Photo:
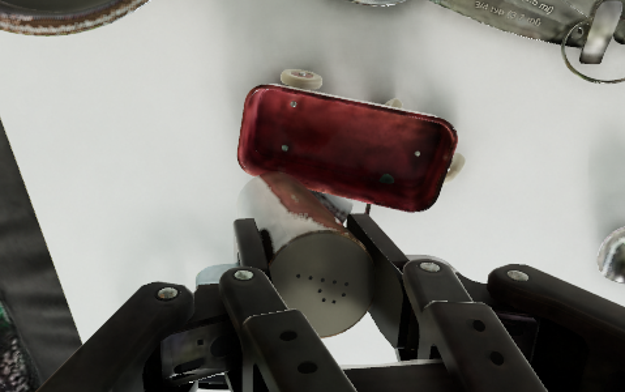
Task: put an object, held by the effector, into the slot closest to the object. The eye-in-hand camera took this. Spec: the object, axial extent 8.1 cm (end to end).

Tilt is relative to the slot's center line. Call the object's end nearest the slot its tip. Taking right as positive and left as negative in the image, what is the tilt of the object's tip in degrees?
-16°

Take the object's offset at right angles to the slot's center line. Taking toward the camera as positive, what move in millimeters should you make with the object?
20.0 mm

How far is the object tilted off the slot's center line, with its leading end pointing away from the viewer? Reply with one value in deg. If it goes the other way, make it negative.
+16
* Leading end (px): (273, 208)
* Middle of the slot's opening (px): (339, 150)
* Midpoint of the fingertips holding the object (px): (299, 241)
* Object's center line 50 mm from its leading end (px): (297, 248)
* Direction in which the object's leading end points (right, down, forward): [-0.07, -0.22, 0.97]
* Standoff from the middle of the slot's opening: 37.5 mm
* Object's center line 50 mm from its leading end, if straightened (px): (247, 272)
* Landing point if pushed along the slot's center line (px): (286, 174)
